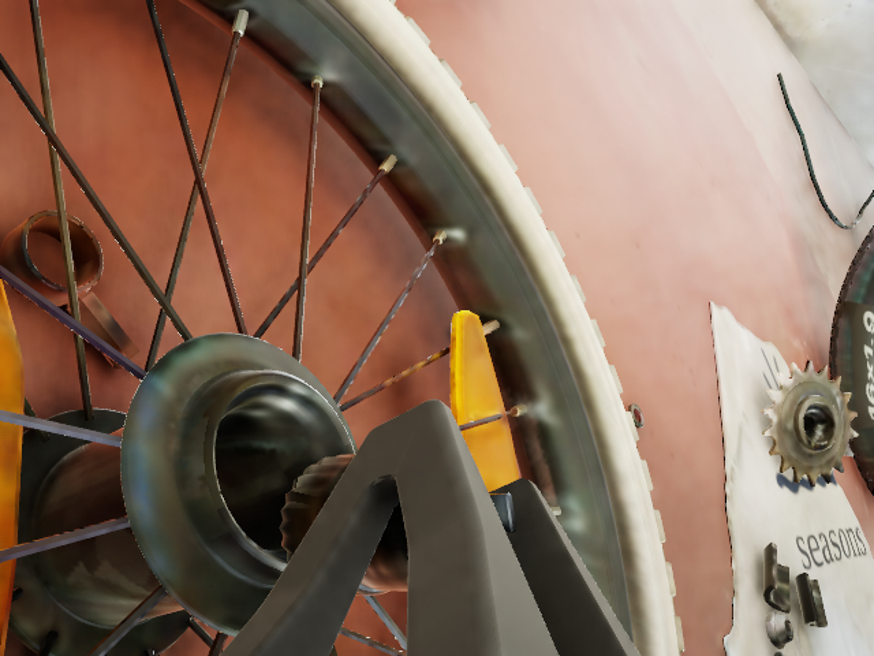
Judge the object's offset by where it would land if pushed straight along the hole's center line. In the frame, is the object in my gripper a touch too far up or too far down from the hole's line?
down
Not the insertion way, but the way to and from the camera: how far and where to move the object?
3.3 mm farther from the camera
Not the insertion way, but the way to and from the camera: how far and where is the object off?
3.3 mm too close to the camera
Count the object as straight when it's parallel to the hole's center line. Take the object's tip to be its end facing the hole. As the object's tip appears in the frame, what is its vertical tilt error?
Tip tilted up
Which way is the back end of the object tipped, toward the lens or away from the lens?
Toward the lens
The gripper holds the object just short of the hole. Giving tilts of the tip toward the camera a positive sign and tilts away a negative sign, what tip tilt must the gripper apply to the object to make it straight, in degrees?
+9°
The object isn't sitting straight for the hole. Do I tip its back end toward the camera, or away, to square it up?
Away
